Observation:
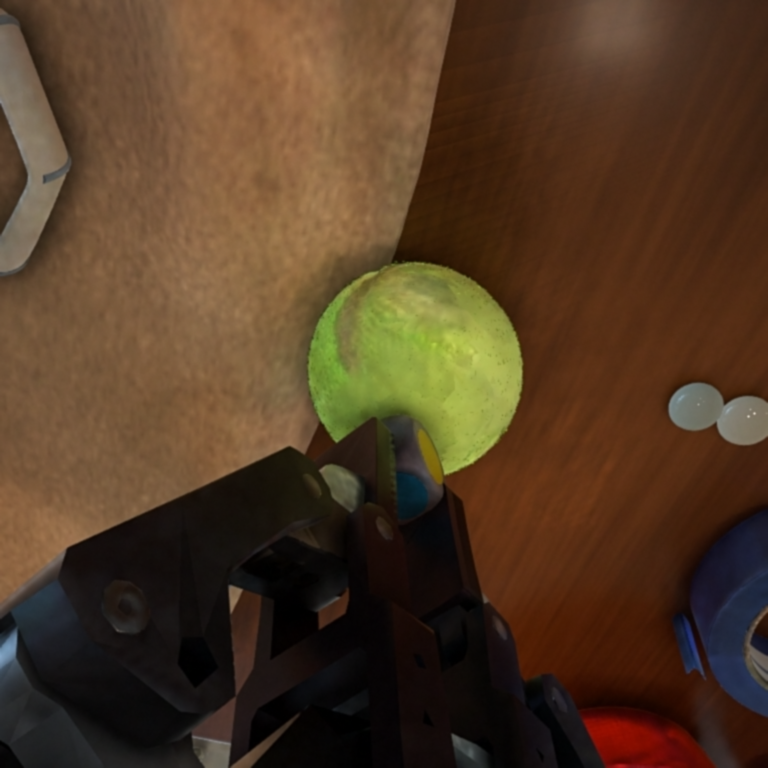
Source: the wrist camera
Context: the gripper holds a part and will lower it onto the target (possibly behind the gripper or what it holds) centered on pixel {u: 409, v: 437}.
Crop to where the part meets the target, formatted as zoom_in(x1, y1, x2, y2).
zoom_in(330, 370, 460, 500)
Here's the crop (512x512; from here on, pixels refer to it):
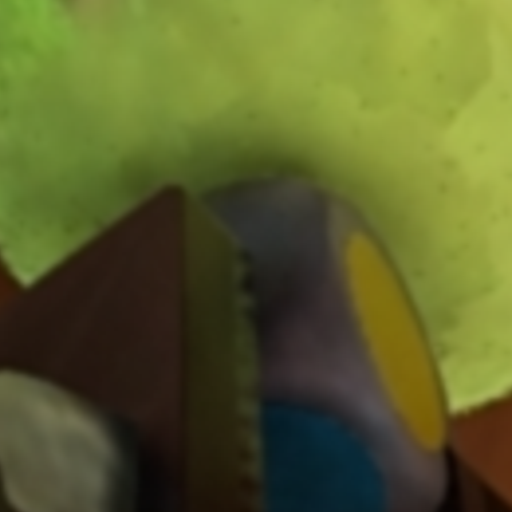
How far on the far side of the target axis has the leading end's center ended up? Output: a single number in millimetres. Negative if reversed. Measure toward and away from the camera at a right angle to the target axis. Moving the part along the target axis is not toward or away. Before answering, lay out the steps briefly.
Leading end at (265, 296), target at (312, 264)
Gap along the axis ≈ 1.1 mm
Pushed straight on, it lands at (266, 286)
Its miss has a component of 24.8 px away from the camera
Scale that way ≈ 11.66 px/mm
Offset = 24.8 / 11.66 = 2.1 mm
Final answer: 2.1
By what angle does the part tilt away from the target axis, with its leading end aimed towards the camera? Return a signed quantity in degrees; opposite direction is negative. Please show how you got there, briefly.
If it were straight, the part would be seen about 39° from end-on
It's seen about 38° from end-on
Its back end leans 39 - 38 = 1° towards the camera, so its leading end points away from the camera
Final answer: -1
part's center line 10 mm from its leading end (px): (260, 392)
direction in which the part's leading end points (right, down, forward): [0.05, -0.54, 0.84]
